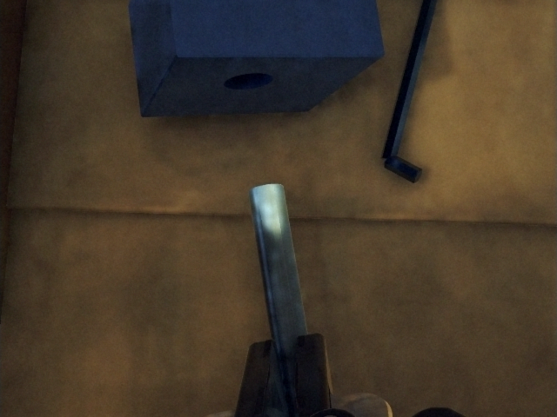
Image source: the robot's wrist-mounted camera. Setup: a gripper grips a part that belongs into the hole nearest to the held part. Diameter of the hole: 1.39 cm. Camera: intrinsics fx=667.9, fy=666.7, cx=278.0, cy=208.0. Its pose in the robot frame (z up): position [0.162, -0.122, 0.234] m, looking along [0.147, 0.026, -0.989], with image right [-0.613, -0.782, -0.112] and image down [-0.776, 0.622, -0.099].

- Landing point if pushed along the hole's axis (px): (251, 83)
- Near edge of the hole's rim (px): (247, 73)
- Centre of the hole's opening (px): (248, 81)
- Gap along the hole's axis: 30 mm
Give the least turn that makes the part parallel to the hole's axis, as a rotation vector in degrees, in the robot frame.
[-2, -4, -2]
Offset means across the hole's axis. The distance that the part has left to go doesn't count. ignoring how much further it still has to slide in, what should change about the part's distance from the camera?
make it closer
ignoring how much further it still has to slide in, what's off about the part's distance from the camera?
it's too far
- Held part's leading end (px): (265, 188)
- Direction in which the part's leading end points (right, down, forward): [-0.16, -0.97, 0.19]
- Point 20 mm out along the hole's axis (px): (257, 150)
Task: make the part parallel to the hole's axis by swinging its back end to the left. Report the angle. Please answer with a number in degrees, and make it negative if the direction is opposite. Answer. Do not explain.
1.2
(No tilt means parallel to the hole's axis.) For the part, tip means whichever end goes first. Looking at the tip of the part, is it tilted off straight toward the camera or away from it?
Away
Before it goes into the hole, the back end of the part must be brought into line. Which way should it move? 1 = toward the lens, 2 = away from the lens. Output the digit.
2
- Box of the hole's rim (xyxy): [223, 73, 272, 89]
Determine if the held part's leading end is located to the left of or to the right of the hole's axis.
Right
